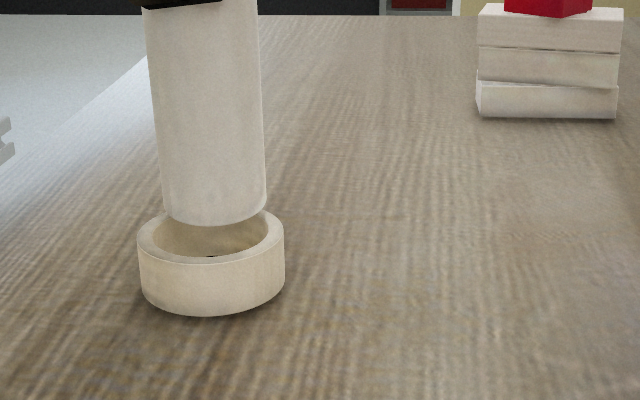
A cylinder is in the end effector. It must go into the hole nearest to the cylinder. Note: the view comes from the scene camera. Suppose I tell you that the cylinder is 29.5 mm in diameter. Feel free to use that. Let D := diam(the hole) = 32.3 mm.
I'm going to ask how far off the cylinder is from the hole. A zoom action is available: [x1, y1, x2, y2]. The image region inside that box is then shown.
[0, 0, 370, 370]
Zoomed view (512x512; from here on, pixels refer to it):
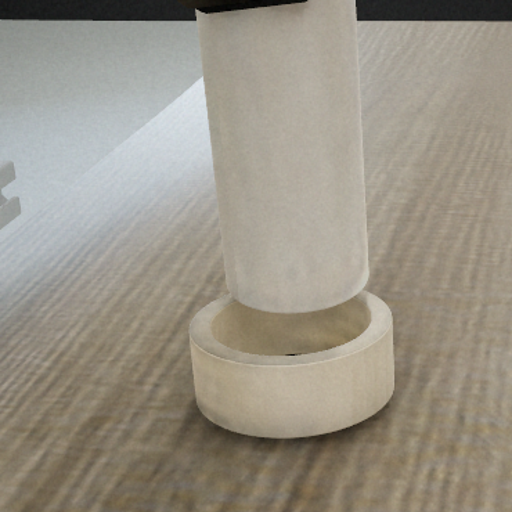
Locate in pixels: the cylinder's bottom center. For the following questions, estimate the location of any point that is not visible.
(298, 279)
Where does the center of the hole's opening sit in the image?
(291, 319)
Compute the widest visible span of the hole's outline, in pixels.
161
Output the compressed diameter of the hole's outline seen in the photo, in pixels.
66
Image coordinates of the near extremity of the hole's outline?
(293, 354)
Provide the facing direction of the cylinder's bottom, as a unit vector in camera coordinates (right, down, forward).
[0.01, 0.88, 0.47]
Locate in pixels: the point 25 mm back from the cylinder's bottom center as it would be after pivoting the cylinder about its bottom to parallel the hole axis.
(290, 164)
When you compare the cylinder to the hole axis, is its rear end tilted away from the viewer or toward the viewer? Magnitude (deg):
6° toward
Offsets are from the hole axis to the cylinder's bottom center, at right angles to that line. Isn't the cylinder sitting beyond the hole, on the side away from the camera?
Yes
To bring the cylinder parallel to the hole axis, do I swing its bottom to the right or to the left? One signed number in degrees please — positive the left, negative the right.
1
